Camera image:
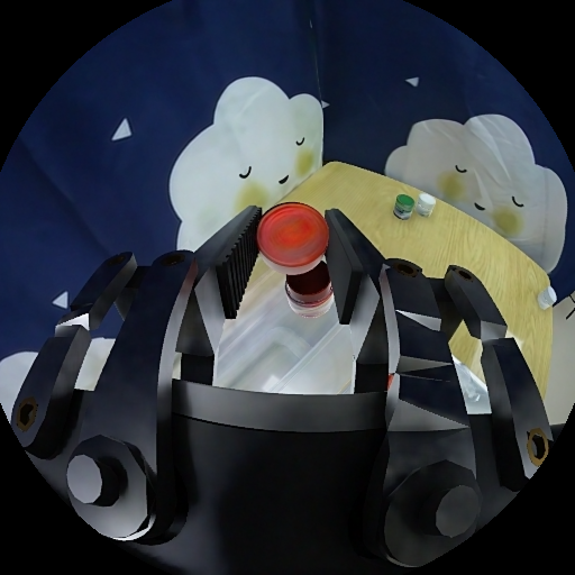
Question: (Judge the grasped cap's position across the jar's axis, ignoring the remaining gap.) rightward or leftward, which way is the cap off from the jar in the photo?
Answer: leftward
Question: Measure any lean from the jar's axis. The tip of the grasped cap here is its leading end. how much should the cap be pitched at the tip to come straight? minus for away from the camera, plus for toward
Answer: +18°
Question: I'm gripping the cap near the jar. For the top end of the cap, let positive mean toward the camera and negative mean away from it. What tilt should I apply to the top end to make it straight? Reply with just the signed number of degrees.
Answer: -18
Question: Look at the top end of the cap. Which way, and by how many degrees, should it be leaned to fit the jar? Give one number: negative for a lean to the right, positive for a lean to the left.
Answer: +5°
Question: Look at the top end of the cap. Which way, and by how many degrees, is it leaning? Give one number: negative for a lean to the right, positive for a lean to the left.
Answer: -5°
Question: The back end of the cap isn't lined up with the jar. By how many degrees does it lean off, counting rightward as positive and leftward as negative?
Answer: +5°
